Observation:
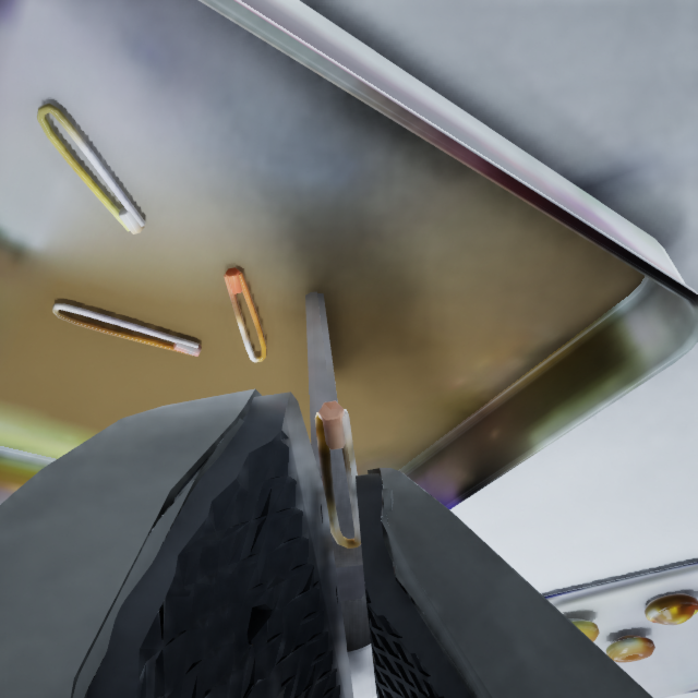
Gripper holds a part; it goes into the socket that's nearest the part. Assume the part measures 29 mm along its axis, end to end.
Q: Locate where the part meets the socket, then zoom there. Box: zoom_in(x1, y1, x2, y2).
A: zoom_in(210, 380, 460, 630)
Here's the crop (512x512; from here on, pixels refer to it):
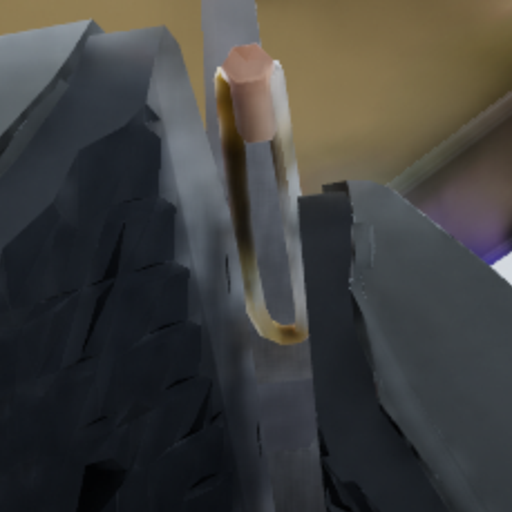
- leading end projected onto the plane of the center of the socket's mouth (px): (288, 347)
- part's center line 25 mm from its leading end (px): (256, 111)
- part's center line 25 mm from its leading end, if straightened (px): (261, 112)
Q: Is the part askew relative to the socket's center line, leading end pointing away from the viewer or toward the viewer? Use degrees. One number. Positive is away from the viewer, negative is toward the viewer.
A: -0.3
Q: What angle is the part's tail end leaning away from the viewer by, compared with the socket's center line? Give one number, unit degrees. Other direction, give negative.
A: 0.3
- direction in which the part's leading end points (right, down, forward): [0.06, 0.65, 0.76]
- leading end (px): (287, 339)
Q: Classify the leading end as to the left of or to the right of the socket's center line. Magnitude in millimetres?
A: right, 2.1 mm
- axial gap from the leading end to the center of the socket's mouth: 1.1 mm
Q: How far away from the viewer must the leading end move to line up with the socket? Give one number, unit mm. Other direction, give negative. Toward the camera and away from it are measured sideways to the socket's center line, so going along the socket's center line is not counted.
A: -4.1
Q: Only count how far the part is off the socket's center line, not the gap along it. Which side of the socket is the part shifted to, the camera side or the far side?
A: The far side, 4.1 mm.
